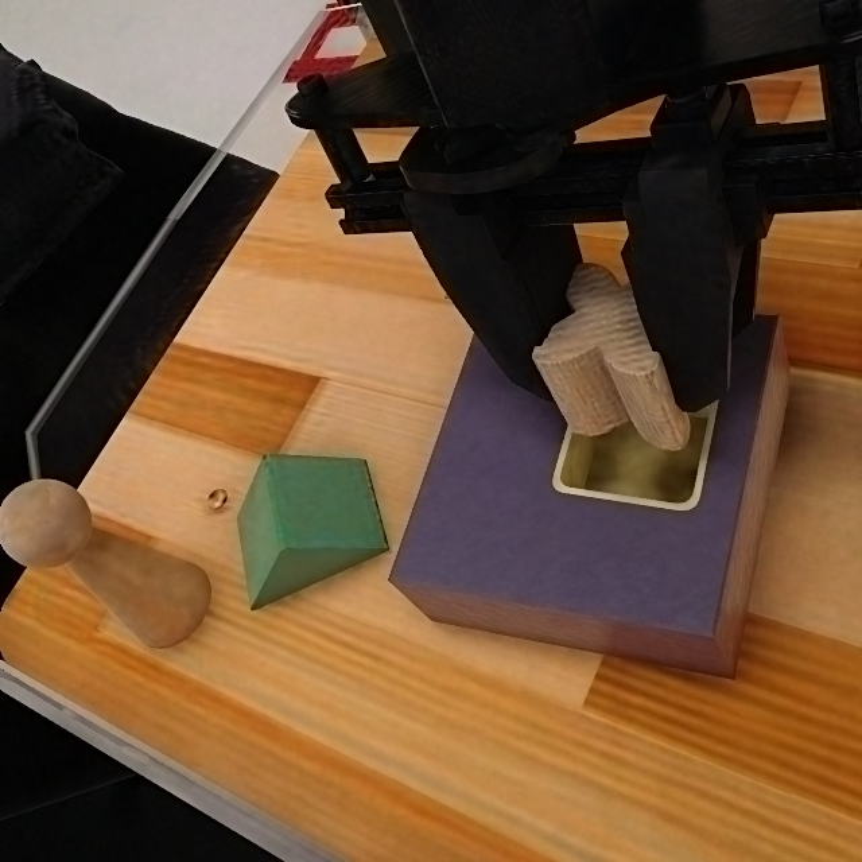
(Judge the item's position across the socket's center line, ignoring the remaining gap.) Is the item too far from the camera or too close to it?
Too far from the camera, by 3.7 mm.
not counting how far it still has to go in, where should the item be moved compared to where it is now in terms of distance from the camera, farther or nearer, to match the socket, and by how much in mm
nearer, 3.7 mm
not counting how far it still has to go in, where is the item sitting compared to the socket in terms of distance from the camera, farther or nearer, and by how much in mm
farther, 3.7 mm
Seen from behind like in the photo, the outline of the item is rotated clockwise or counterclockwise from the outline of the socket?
clockwise
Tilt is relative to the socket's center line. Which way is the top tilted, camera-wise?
Away from the camera.
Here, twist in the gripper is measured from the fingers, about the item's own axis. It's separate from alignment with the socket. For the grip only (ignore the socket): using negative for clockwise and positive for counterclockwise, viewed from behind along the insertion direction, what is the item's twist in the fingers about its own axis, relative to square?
-3°
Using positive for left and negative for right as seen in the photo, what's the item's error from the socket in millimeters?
-4.7 mm
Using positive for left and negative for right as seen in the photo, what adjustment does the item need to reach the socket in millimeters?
+4.7 mm
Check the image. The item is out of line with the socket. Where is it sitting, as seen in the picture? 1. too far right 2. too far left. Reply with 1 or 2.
1
